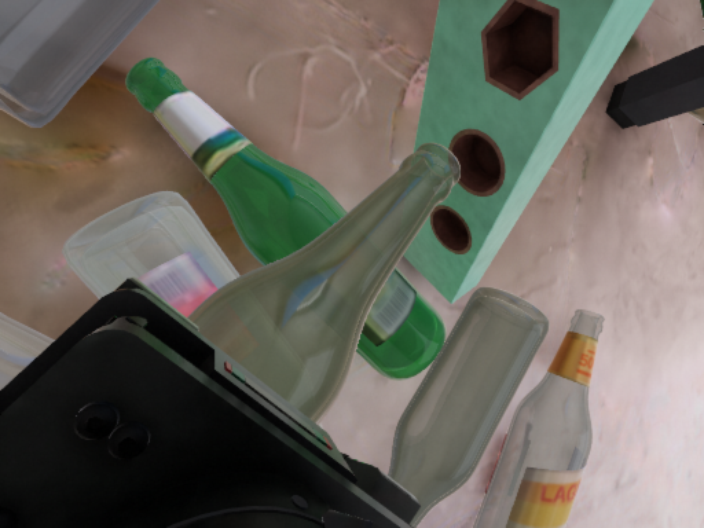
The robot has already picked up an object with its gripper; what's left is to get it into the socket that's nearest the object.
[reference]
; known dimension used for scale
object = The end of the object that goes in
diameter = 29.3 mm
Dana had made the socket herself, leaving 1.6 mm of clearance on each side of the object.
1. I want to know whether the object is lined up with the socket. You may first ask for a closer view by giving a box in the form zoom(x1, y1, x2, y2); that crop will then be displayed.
zoom(230, 0, 560, 330)
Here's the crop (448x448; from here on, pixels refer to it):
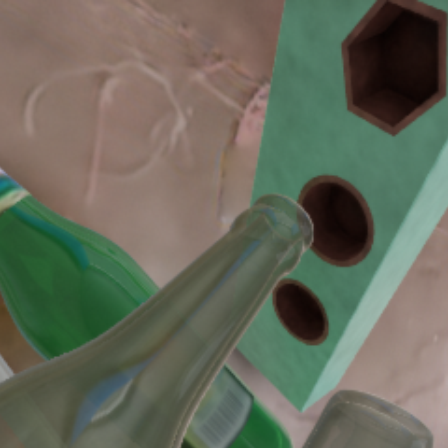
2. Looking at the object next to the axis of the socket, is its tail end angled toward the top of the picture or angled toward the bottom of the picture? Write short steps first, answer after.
Leading end at [286, 219]
50 mm back along its center line: [203, 311]
If it were straight, that would be at [183, 277]
The difference has a component of 39.8 px toward the bottom of the picture
At about 2.8 px/mm, that's 39.8 / 2.8 = 14.2 mm
Its tail end leans asin(14.2 / 50) = 16° that way, so its leading end points toward the top of the picture
Final answer: Down
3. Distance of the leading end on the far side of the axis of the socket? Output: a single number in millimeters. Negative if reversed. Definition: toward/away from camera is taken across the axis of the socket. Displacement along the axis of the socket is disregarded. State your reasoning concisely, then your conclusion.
Leading end at [286, 219], socket at [332, 223]
Gap along the axis ≈ 17.7 mm
Pushed straight in, it lands at [318, 201]
Its miss has a component of 2.6 px to the far side
Scale that way ≈ 1.88 px/mm
Offset = 2.6 / 1.88 = 1.4 mm
Final answer: 1.4
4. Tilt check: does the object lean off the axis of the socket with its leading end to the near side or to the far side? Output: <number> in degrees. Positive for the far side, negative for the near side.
-4
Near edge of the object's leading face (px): [305, 208]
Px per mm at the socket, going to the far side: 1.9
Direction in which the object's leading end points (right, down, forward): [0.65, -0.73, 0.20]
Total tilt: 17°
